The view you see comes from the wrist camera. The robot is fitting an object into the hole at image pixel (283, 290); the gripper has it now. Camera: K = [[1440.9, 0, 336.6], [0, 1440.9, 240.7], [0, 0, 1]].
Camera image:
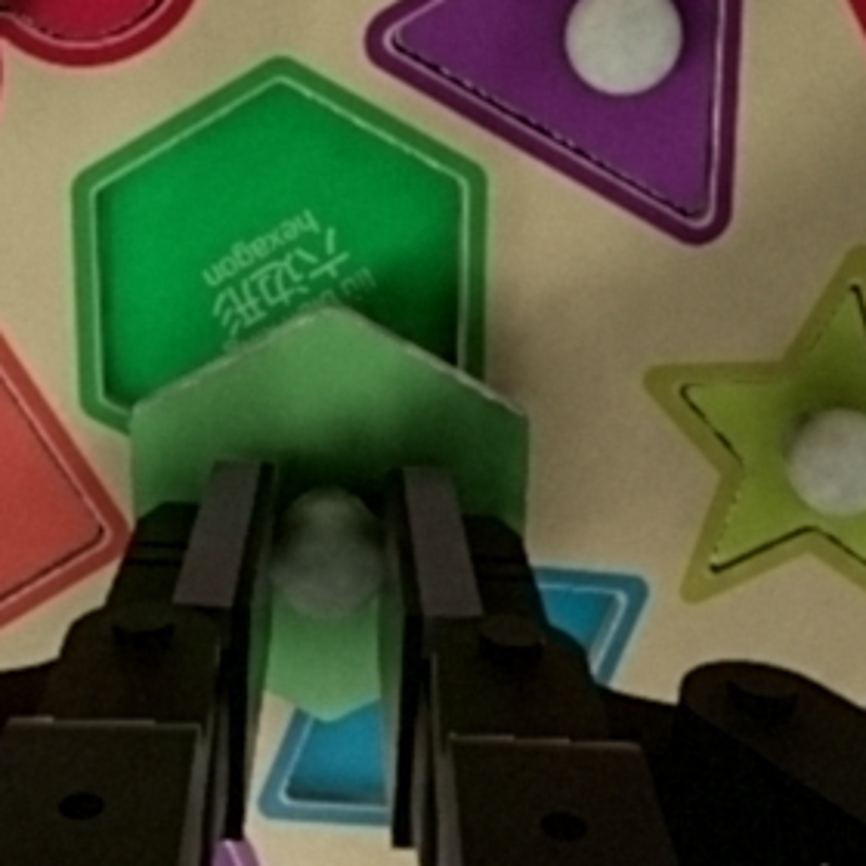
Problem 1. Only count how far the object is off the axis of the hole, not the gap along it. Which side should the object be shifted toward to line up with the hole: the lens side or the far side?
the lens side
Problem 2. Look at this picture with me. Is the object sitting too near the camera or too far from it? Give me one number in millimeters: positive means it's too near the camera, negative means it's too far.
-21.8 mm
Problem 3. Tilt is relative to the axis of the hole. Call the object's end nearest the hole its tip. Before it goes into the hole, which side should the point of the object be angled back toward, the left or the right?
It should be angled back toward the left.
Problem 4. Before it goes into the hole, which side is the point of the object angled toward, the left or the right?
It's angled toward the right.
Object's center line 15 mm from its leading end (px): (327, 575)
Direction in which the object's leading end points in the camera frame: [0.01, -0.26, 0.97]
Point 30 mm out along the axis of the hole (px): (304, 355)
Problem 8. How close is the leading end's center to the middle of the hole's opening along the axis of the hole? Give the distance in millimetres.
Can't tell exactly when looking along the axis: probably 5 to 23 mm. A side view would settle it.
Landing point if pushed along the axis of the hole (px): (314, 456)
